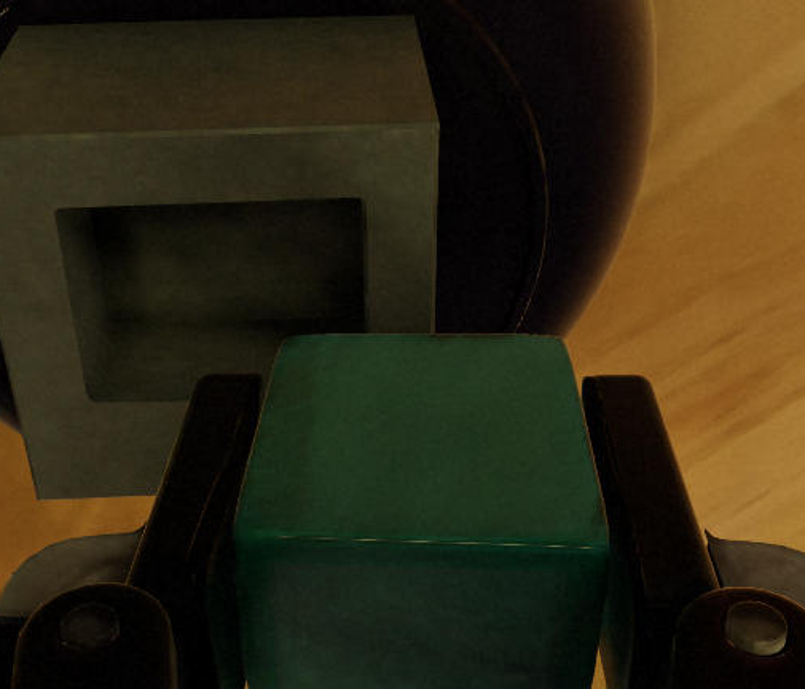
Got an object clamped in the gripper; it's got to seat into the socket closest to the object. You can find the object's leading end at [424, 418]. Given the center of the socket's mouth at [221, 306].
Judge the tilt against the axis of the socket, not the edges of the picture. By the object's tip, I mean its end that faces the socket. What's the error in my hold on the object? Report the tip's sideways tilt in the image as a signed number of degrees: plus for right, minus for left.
6°

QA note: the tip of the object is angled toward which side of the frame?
Right

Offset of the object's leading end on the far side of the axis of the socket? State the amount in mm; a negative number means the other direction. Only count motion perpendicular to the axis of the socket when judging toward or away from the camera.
1.3

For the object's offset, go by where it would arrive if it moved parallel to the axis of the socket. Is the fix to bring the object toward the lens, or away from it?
Toward the lens, 1.3 mm.

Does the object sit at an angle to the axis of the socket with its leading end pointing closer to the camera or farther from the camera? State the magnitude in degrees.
0°
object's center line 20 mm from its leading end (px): [420, 536]
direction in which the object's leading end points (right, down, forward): [0.05, -0.56, 0.83]
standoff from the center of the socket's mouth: 23.3 mm
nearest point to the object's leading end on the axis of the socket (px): [209, 414]
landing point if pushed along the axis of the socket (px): [409, 311]
